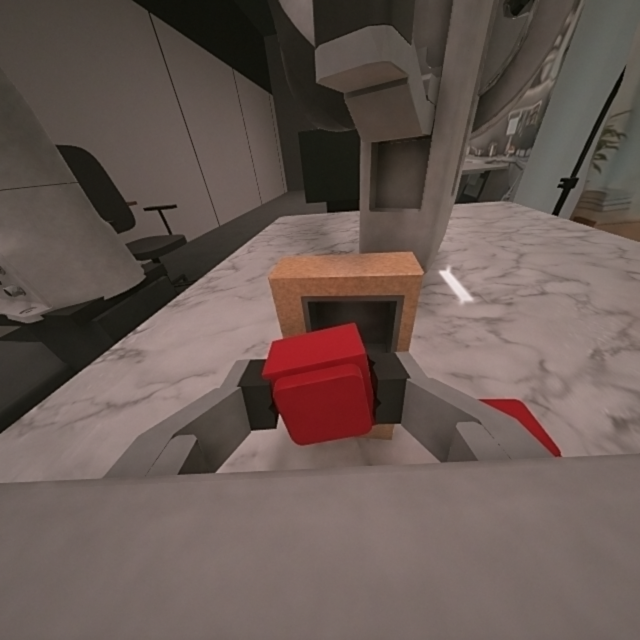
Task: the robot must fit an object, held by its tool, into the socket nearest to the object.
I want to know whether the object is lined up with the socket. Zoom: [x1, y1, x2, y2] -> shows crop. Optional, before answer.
[230, 250, 440, 460]
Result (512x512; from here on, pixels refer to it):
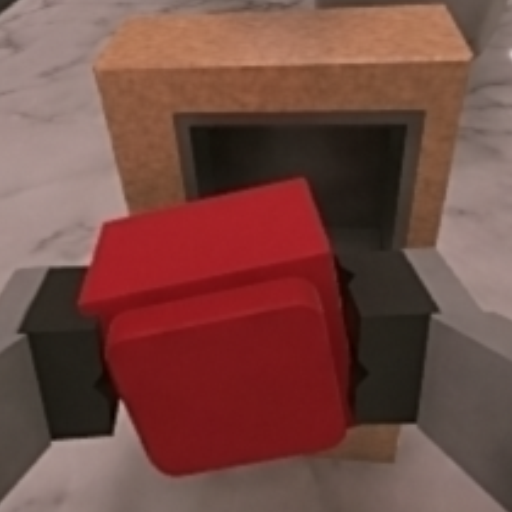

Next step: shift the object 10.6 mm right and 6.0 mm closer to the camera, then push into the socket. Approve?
No. Tilt the object's rear end 9° left and 10° farther from the camera, pivoting on its leading end. Roll it 9° clockwise, as seen from its rear end. Then make that move, and push it straight in.

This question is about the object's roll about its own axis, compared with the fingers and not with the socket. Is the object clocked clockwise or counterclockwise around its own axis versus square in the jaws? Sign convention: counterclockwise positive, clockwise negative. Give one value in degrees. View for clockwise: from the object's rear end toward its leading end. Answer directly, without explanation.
11

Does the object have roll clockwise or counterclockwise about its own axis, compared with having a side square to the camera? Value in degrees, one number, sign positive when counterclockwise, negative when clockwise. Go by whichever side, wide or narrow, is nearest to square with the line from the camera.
10
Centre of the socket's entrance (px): (295,208)
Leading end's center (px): (225,280)
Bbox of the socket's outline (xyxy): [188, 123, 407, 279]
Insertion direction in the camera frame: [0.13, -0.59, 0.80]
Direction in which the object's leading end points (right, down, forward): [-0.03, -0.45, 0.89]
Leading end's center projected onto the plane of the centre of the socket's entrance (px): (234,227)
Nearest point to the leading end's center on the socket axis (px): (293,262)
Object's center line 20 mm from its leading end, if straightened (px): (206,390)
